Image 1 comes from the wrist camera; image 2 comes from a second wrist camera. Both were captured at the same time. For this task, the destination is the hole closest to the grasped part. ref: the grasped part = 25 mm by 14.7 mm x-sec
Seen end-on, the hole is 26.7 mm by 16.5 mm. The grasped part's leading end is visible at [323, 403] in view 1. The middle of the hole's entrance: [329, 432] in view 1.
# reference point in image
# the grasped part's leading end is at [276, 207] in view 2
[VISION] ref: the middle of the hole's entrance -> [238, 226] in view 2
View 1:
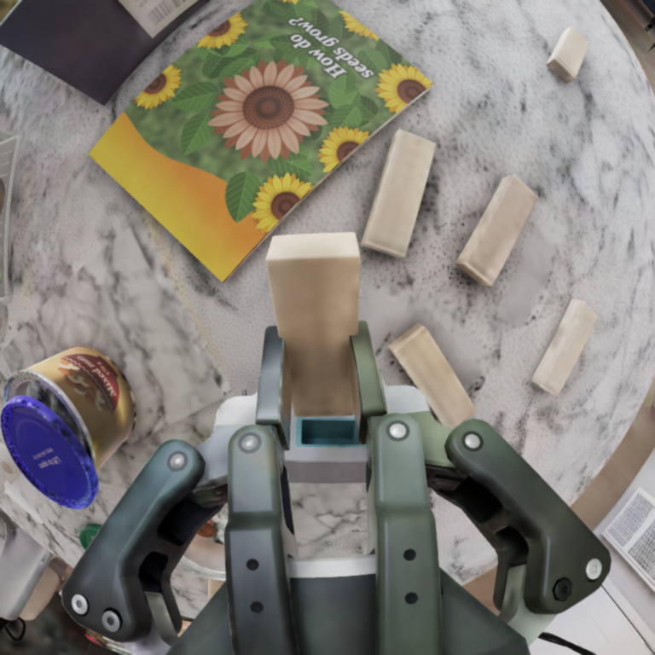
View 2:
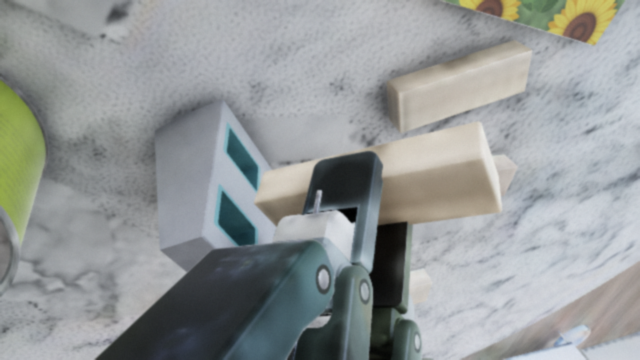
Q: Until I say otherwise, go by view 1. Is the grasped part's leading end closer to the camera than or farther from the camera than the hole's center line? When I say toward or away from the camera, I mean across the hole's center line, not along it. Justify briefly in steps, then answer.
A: View 1: leading end at [323, 403], hole at [329, 432]
View 2: leading end at [276, 207], hole at [238, 226]
Let g be the gap along the axis, d the offset away from view 1's camera, and s the offset to the right in view 1
s ≈ -3.9 mm
In view 1 it looks 12.3 mm out along the axis: 0.7 g + 0.71 d + 0.01 s = 12.3
In view 2 it looks -2.4 mm across the axis (down is positive): -0.65 d + 0.76 s = -2.4
Solving: g = 18.5 mm, d = -0.9 mm
Final answer: Closer
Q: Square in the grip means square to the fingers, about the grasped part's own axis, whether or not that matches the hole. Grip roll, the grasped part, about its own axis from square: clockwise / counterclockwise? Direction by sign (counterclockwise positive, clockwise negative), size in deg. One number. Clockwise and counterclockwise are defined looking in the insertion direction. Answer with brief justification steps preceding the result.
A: Across its leading end, its midline runs from [295, 403] to [352, 402]
Square in the fingers, that would run from [295, 404] to [352, 401]
So it's rolled about 2° clockwise
Final answer: -2
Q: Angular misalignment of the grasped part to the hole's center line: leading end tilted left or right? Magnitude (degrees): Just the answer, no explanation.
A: 5 degrees right
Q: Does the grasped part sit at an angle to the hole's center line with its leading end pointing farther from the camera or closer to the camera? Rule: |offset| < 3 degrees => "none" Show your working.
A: If it were straight, the grasped part would be seen about 50° from end-on
It's seen about 35° from end-on
Its tail end leans 50 - 35 = 15° closer to the camera, so its leading end points farther from the camera
Final answer: Farther
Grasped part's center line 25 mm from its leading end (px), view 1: [321, 365]
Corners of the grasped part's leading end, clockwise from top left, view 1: [296, 390], [351, 388], [353, 416], [294, 417]
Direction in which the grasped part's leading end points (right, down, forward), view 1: [0.03, 0.74, 0.67]
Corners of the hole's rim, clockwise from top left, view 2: [222, 189], [255, 228], [254, 261], [217, 224]
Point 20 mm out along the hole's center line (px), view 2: [285, 211]
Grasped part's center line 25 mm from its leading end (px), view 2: [336, 196]
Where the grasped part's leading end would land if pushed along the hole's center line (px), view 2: [233, 221]
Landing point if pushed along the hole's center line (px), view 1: [321, 432]
